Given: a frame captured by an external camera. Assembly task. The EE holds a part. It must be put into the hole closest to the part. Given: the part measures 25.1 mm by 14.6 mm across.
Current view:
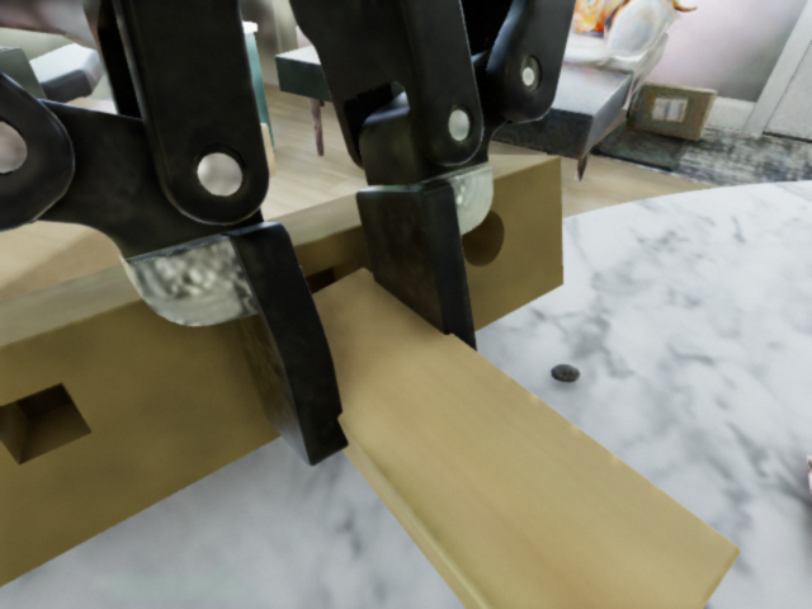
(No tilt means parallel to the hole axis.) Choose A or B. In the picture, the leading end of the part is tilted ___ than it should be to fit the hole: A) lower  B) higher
B
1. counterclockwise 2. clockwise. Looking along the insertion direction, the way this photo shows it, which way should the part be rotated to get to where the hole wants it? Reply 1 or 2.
2
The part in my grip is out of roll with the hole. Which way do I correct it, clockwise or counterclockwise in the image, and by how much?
Clockwise, by 6°.
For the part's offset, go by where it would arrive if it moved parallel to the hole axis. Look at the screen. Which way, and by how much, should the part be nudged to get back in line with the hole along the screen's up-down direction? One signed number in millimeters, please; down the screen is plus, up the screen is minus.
-1 mm
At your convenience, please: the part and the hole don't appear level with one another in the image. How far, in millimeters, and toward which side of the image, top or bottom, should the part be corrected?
Toward the top, 1 mm
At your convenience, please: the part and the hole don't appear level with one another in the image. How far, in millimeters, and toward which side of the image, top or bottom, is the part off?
Toward the bottom, 1 mm
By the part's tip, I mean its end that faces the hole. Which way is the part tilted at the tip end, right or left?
Left
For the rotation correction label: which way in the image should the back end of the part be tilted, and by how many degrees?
Left, 5°
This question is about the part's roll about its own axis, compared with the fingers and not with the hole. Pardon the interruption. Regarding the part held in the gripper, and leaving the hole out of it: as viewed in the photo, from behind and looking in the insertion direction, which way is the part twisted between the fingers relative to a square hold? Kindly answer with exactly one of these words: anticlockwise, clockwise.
anticlockwise
